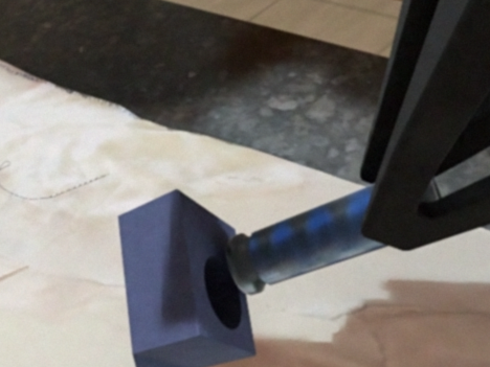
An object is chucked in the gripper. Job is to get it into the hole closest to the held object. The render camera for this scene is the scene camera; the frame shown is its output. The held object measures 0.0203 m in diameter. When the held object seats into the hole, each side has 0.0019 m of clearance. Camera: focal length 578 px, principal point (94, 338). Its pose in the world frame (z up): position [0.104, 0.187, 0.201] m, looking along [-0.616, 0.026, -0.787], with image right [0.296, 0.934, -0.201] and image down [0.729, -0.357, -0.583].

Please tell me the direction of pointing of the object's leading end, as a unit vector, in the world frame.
[-0.40, -0.79, -0.46]

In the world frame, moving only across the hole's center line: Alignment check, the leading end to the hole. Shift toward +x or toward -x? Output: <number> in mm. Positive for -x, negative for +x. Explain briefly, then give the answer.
Move toward the bottom of the picture ≈ 6.1 mm, along [0.77, -0.05, -0.63]
Move away from the viewer ≈ -12.8 mm, along [-0.48, 0.61, -0.63]
x: 6.1 × 0.77 + -12.8 × -0.48 = 10.8 mm
Final answer: -10.8

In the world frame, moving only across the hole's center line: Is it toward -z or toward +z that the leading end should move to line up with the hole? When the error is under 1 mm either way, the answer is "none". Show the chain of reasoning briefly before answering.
Move toward the bottom of the picture ≈ 6.1 mm, along [0.77, -0.05, -0.63]
Move away from the viewer ≈ -12.8 mm, along [-0.48, 0.61, -0.63]
z: 6.1 × -0.63 + -12.8 × -0.63 = 4.2 mm
Final answer: +z

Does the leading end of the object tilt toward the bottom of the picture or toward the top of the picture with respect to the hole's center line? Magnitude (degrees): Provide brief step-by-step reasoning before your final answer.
Leading end at (240, 266)
50 mm back along its center line: (404, 206)
If it were straight, that would be at (406, 210)
The difference has a component of 3.8 px toward the top of the picture
At about 3.61 px/mm, that's 3.8 / 3.61 = 1.1 mm
Its tail end leans asin(1.1 / 50) = 1° that way, so its leading end points toward the bottom of the picture
Final answer: 1° down

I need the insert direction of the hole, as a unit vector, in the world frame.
[-0.42, -0.79, -0.45]

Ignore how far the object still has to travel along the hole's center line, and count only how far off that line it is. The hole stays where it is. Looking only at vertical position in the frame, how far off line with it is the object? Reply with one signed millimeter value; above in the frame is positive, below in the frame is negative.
+6.1 mm

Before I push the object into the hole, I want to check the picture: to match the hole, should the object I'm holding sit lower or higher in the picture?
lower

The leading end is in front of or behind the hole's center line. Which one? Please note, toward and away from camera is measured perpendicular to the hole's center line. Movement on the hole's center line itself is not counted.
Behind

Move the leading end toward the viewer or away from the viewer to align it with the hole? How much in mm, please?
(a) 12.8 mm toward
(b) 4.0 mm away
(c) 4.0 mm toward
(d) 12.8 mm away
a

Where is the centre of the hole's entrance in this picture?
(223, 292)

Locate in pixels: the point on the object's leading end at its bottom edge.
(250, 296)

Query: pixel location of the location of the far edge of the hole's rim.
(237, 287)

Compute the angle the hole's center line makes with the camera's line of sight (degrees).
67

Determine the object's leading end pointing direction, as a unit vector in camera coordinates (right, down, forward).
[-0.76, 0.26, 0.59]

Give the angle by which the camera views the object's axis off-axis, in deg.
69

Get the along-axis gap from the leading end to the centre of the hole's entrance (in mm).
2.8

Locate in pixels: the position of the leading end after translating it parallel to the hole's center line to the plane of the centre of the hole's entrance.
(232, 269)
